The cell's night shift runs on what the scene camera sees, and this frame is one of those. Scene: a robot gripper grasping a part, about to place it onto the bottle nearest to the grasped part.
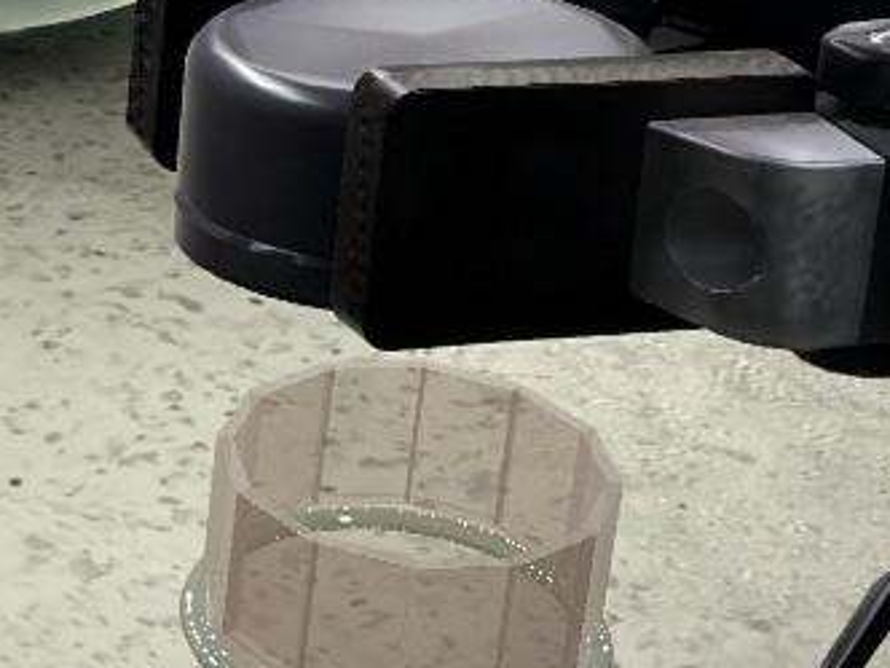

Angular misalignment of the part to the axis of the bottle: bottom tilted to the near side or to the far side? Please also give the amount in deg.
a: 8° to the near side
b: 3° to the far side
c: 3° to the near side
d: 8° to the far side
a

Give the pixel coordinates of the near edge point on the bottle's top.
(406, 566)

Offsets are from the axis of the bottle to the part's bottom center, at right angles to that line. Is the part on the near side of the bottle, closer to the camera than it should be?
Yes

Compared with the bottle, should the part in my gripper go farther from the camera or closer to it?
It should go farther from the camera.

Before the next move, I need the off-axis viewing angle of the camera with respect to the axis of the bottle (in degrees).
60°

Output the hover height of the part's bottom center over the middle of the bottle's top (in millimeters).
23.9 mm

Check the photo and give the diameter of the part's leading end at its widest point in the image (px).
487 px

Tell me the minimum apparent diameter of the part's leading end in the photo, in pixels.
163 px

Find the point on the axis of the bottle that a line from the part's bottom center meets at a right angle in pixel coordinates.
(450, 219)

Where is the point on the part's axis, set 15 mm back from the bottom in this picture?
(421, 68)

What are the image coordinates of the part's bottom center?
(415, 237)

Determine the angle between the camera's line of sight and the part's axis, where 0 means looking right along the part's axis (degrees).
70°

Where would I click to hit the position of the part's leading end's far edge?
(429, 159)

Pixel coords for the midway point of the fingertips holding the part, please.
(231, 116)

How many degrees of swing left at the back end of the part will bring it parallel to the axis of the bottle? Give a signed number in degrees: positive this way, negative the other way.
-5

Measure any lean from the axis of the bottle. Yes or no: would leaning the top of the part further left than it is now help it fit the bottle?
no

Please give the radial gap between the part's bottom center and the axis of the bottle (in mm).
5.0 mm
